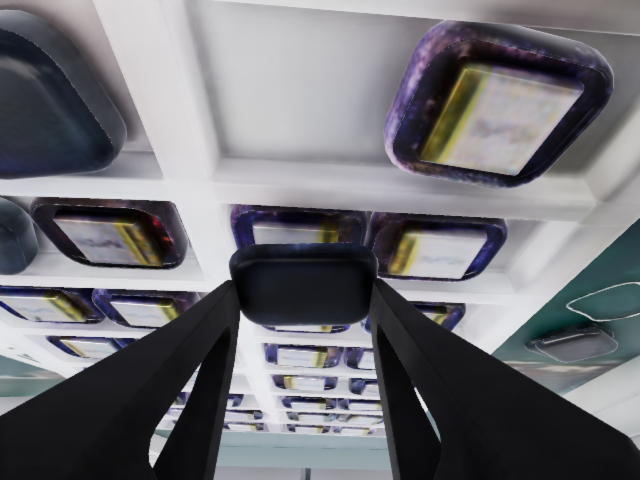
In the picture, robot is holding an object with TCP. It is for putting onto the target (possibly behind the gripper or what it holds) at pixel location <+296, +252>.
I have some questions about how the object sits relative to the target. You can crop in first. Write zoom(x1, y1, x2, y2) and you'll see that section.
zoom(170, 160, 400, 390)
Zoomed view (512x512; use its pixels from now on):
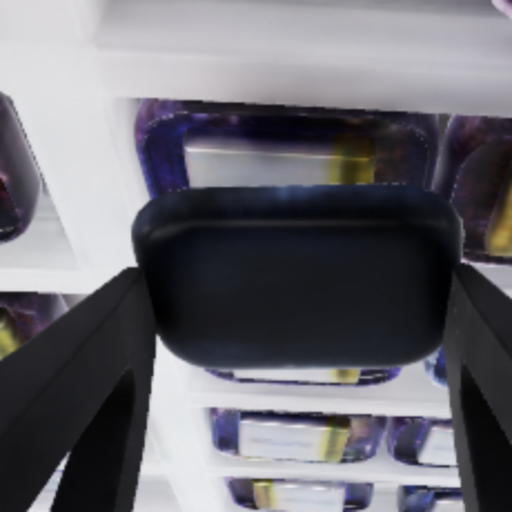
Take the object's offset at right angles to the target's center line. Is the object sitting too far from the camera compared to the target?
No
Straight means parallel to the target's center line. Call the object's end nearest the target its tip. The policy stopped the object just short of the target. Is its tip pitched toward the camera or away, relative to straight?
Its tip is pitched away from the camera.
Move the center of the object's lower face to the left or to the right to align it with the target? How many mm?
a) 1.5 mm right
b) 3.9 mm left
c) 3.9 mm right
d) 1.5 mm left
b
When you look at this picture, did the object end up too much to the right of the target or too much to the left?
right
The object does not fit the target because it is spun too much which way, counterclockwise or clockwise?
counterclockwise
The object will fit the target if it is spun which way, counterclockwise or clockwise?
clockwise
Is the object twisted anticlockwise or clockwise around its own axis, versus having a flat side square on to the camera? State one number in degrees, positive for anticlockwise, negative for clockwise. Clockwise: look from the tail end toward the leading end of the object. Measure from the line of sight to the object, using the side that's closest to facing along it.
+4.7
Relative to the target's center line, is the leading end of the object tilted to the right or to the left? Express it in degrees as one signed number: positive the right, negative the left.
-0.7
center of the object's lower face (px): [300, 281]
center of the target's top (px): [280, 205]
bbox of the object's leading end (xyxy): [116, 180, 469, 362]
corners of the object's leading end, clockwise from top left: [116, 187], [469, 180], [449, 357], [165, 362]
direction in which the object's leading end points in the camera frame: [0.00, -0.66, 0.75]
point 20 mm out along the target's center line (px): [271, 316]
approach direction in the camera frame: [0.03, -0.79, 0.61]
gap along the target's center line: 15.7 mm
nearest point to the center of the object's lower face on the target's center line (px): [273, 290]
